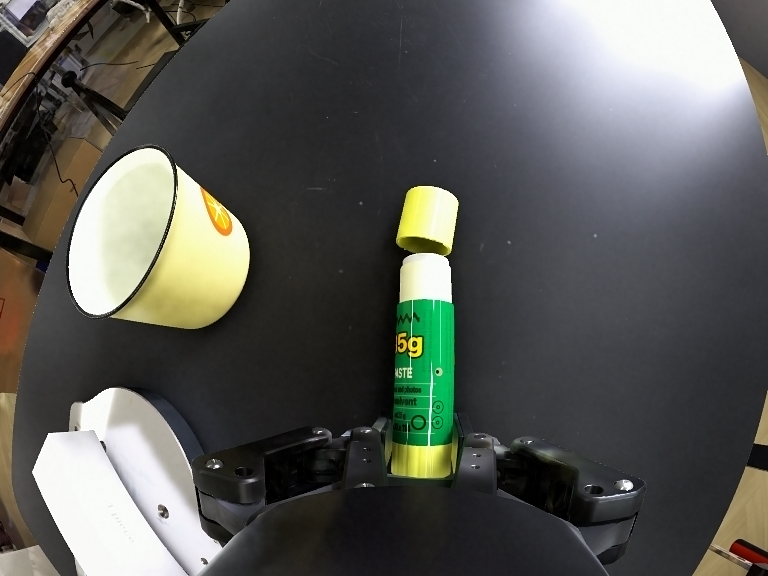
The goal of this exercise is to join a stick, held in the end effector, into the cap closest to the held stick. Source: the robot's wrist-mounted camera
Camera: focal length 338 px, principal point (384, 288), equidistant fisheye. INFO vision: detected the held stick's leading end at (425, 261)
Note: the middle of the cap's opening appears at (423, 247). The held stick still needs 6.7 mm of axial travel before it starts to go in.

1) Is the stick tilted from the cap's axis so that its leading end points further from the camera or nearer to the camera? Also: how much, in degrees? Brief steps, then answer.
If it were straight, the stick would be seen about 73° from end-on
It's seen about 68° from end-on
Its tail end leans 73 - 68 = 5° nearer to the camera, so its leading end points further from the camera
So: 5° further

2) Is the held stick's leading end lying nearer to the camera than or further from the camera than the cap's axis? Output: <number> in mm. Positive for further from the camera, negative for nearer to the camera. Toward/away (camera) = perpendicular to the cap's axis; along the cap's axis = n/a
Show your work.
Leading end at (425, 261), cap at (423, 247)
Gap along the axis ≈ 6.7 mm
Pushed straight in, it lands at (427, 249)
Its miss has a component of 1.9 px further from the camera
Scale that way ≈ 0.59 px/mm
Offset = 1.9 / 0.59 = 3.2 mm
So: +3.2

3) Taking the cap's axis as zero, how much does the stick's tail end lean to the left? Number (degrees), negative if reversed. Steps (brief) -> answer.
Leading end at (425, 261)
50 mm back along its center line: (424, 354)
If it were straight, that would be at (406, 353)
The difference has a component of 17.6 px to the right
At about 1.96 px/mm, that's 17.6 / 1.96 = 9.0 mm
Its tail end leans asin(9.0 / 50) = 10° that way, so its leading end points to the left
So: -10
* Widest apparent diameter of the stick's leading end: 46 px
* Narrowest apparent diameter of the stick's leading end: 17 px
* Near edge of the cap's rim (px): (424, 238)
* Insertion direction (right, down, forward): [0.21, -0.96, 0.19]
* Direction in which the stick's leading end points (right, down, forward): [0.04, -0.95, 0.30]
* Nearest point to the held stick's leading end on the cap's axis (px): (420, 258)
